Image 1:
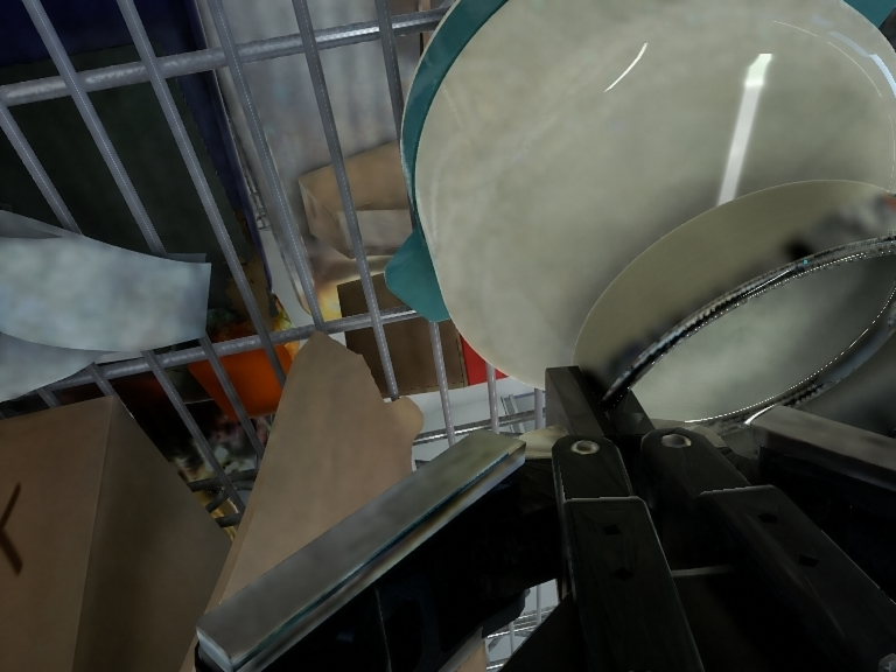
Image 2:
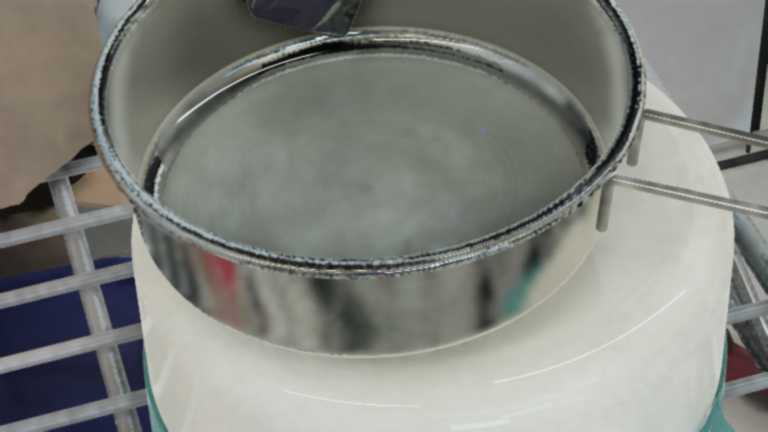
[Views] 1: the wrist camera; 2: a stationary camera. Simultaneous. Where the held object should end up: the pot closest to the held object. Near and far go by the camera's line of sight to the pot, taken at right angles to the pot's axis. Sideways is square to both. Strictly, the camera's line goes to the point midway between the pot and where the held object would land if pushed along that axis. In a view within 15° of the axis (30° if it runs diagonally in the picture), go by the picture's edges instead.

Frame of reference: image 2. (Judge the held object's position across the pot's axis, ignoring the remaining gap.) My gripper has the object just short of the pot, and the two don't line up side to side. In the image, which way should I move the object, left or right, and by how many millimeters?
Right, 9.8 mm
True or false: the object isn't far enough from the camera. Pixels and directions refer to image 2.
True
